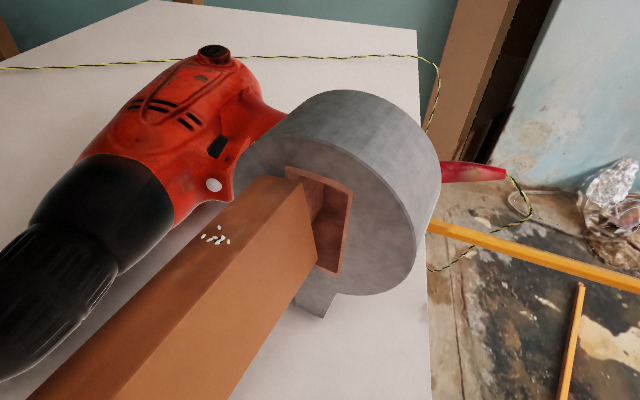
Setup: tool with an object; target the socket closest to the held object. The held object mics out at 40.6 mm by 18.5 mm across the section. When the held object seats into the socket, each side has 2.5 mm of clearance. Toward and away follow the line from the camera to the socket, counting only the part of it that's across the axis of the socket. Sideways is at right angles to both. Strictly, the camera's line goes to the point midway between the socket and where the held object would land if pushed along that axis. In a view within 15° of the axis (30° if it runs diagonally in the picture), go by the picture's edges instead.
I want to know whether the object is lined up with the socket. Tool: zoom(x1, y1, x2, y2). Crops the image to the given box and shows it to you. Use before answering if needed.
zoom(100, 30, 470, 400)
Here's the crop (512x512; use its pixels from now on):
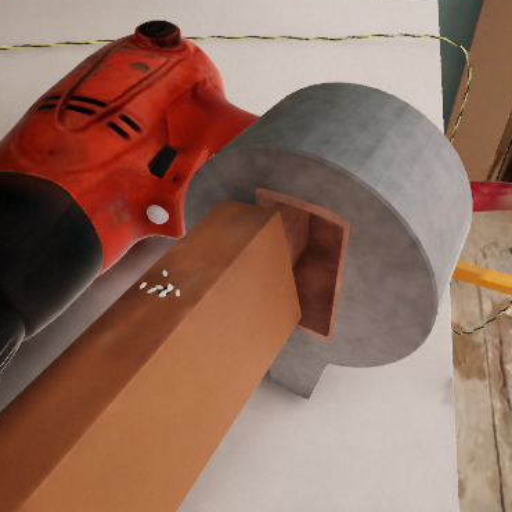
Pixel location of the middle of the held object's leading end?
(263,262)
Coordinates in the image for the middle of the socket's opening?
(297,272)
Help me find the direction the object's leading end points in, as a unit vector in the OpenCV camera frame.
[0.45, -0.59, 0.67]
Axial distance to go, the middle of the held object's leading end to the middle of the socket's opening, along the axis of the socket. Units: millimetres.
2.0 mm
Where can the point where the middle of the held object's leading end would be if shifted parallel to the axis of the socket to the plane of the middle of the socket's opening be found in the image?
(267,257)
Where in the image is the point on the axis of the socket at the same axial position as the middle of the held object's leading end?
(293,276)
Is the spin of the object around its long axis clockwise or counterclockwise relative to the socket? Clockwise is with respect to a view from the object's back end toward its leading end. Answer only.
counterclockwise
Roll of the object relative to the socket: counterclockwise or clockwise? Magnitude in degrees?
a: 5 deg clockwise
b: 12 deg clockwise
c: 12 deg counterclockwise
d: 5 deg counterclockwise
c
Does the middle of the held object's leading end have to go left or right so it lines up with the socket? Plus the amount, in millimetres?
right, 9.2 mm
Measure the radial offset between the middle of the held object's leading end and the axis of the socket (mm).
9.7 mm
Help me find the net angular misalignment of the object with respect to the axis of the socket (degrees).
1 deg
